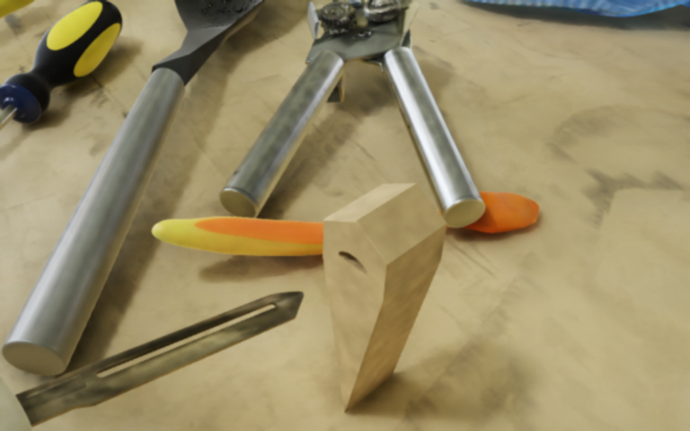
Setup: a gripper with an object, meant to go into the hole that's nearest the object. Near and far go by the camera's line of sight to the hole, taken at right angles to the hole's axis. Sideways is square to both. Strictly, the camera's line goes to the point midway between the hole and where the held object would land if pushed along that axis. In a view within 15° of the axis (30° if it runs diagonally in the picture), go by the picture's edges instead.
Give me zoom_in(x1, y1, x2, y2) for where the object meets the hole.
zoom_in(140, 160, 390, 410)
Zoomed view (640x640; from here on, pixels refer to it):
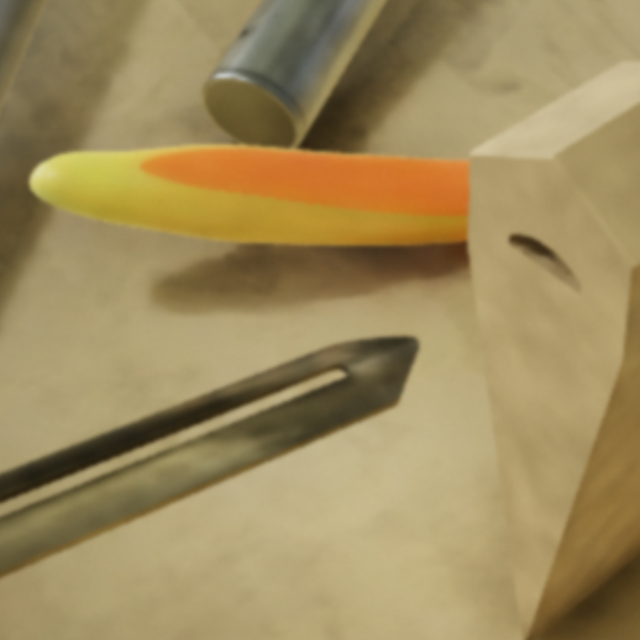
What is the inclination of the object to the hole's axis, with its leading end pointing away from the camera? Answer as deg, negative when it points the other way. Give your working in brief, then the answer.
If it were straight, the object would be seen about 63° from end-on
It's seen about 53° from end-on
Its rear end leans 63 - 53 = 10° closer to the camera, so its leading end points farther from the camera
Answer: 10
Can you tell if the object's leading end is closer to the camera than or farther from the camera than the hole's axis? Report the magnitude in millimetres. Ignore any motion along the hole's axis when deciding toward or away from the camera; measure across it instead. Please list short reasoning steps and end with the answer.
Leading end at [417, 341], hole at [545, 257]
Gap along the axis ≈ 17.5 mm
Pushed straight in, it lands at [543, 258]
Its miss has a component of 1.9 px farther from the camera
Scale that way ≈ 5.15 px/mm
Offset = 1.9 / 5.15 = 0.4 mm
Answer: 0.4 mm farther
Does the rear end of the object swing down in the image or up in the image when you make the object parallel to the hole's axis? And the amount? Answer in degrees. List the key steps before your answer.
Leading end at [417, 341]
30 mm back along its center line: [161, 455]
If it were straight, that would be at [163, 509]
The difference has a component of 45.8 px up in the image
At about 11.45 px/mm, that's 45.8 / 11.45 = 4.0 mm
Its rear end leans asin(4.0 / 30) = 8° that way, so its leading end points down in the image
Answer: 8° down
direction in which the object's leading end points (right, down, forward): [0.69, -0.25, 0.67]
